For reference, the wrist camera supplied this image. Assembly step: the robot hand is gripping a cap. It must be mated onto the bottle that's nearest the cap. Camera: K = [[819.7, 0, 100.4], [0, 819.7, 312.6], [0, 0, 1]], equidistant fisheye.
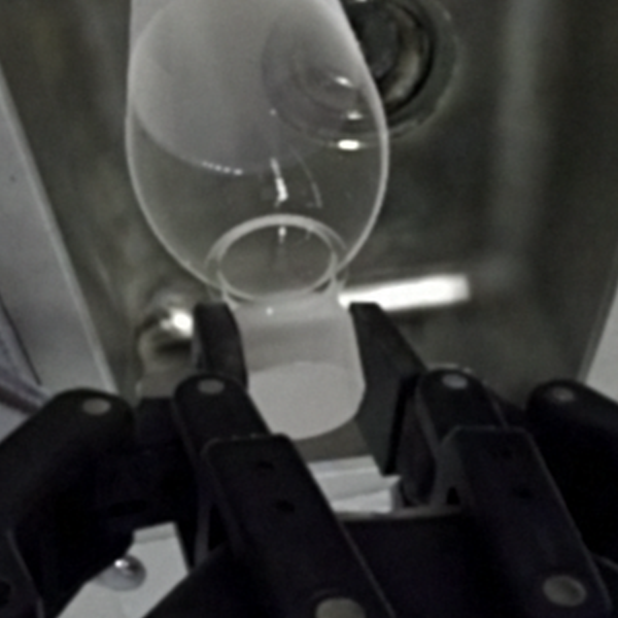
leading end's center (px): (285,334)
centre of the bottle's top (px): (277,276)
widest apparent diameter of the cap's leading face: 137 px
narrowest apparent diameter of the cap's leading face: 81 px
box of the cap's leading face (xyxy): [217, 290, 353, 373]
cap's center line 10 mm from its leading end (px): (290,373)
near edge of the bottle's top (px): (269,222)
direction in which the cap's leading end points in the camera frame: [0.02, -0.79, 0.62]
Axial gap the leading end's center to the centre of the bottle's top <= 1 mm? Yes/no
no
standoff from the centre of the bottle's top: 17.7 mm
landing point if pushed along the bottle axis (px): (277,276)
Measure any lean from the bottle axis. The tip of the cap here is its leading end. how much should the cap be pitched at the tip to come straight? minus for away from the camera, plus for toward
-5°
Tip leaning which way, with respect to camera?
Toward the camera.
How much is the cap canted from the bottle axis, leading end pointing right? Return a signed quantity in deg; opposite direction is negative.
0
